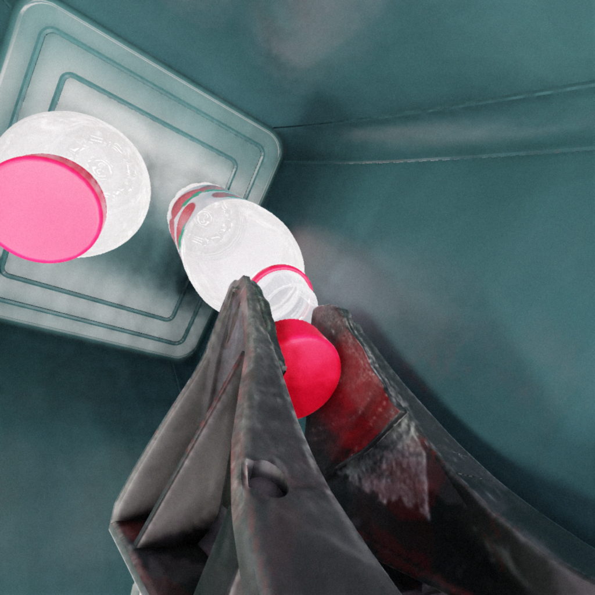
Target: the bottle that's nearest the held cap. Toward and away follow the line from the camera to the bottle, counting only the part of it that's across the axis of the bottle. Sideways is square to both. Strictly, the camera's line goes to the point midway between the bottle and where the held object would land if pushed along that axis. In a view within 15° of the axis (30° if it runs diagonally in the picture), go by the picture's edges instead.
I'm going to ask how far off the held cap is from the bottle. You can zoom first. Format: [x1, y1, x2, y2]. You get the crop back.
[150, 230, 360, 440]
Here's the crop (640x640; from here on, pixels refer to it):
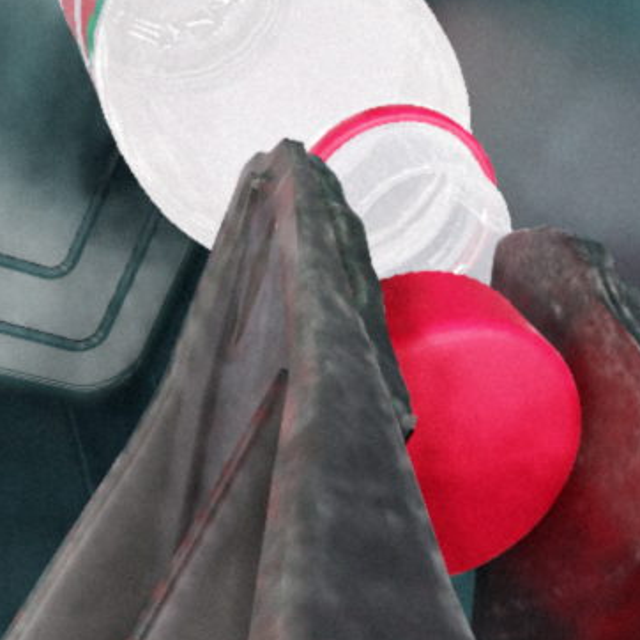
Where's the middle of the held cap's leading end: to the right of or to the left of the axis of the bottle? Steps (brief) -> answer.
Leading end at x=409, y=398, bottle at x=428, y=250
Gap along the axis ≈ 24.2 mm
Pushed straight on, it lands at x=346, y=308
Its miss has a component of 100.6 px to the left
Scale that way ≈ 7.56 px/mm
Offset = 100.6 / 7.56 = 13.3 mm
=> left
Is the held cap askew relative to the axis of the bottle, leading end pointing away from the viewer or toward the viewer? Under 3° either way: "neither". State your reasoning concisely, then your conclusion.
If it were straight, the held cap would be seen about 36° from end-on
It's seen about 36° from end-on
Its back end leans 36 - 36 = 0°
=> neither
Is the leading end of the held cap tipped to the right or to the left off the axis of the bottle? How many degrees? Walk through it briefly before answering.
Leading end at x=409, y=398
10 mm back along its center line: x=442, y=442
If it were straight, that would be at x=441, y=444
The difference has a component of 1.9 px to the right
At about 9.47 px/mm, that's 1.9 / 9.47 = 0.2 mm
Its back end leans asin(0.2 / 10) = 1° that way, so its leading end points to the left
=> left, 1°
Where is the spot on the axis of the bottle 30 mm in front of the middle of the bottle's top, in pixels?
x=525, y=352
